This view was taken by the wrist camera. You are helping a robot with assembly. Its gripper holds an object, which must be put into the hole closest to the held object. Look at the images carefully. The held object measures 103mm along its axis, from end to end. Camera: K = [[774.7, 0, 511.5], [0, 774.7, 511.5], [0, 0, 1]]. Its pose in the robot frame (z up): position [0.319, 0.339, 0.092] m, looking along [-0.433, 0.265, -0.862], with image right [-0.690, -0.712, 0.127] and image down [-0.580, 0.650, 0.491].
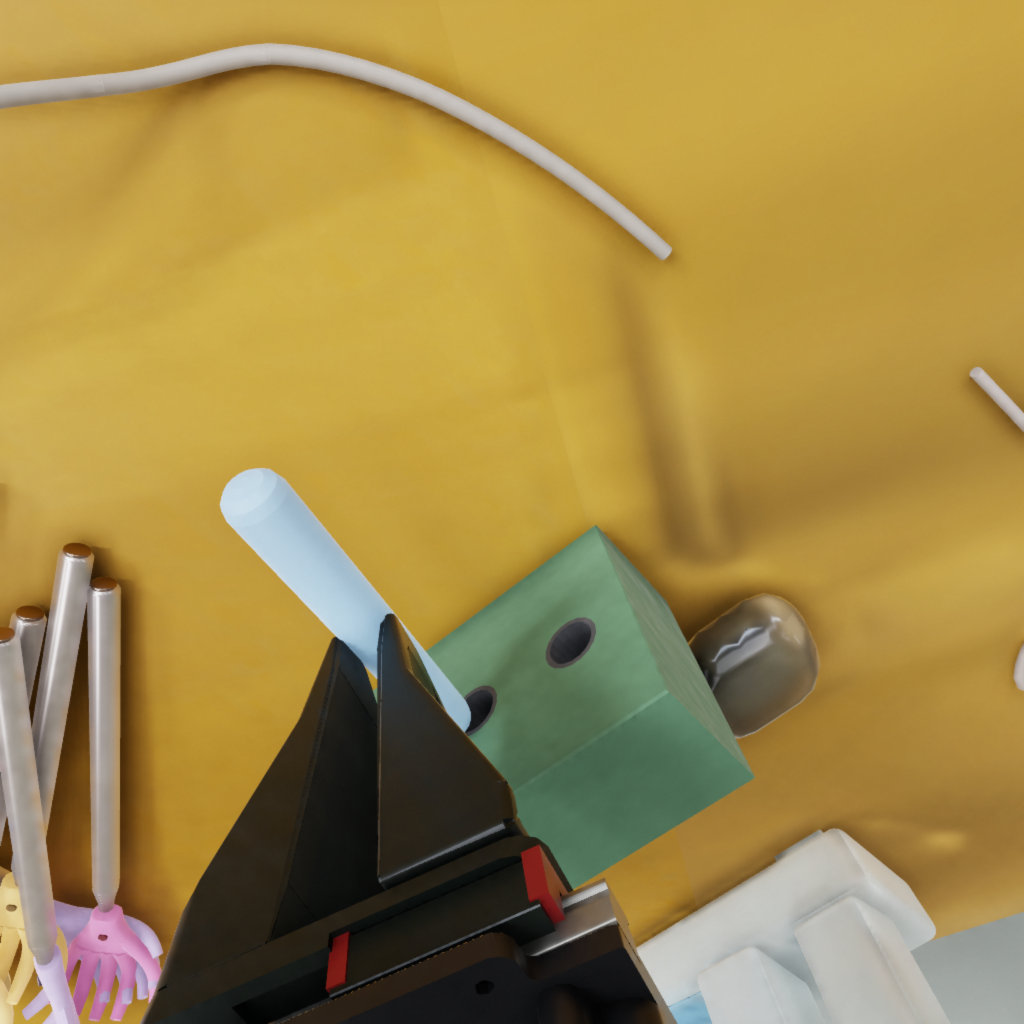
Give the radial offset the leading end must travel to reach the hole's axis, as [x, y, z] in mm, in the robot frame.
[-0.4, -4.1, -5.4]
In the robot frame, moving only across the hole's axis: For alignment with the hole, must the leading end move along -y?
yes
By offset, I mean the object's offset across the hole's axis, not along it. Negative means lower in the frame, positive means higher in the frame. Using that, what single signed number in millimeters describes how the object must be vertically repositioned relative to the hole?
+6.3 mm
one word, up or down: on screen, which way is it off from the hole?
down
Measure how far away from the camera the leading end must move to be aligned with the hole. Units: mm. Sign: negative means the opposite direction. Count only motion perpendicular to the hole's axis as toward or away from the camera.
+2.6
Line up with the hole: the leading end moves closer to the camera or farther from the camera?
farther
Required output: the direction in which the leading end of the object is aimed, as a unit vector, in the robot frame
[-0.90, 0.36, -0.26]
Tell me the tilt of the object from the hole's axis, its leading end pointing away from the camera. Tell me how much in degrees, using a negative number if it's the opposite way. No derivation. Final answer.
+21
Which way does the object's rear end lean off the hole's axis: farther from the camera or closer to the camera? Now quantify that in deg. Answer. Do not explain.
closer, 21°
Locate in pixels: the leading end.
[452, 722]
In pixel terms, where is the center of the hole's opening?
[473, 710]
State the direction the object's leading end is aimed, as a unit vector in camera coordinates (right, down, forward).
[0.33, 0.63, 0.71]
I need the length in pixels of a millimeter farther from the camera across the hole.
2.0
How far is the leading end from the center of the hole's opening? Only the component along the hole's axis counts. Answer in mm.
5.4 mm
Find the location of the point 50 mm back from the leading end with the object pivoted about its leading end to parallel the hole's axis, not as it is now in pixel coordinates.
[321, 621]
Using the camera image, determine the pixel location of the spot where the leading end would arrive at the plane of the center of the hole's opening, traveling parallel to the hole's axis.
[464, 731]
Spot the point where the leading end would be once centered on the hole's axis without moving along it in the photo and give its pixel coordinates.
[461, 700]
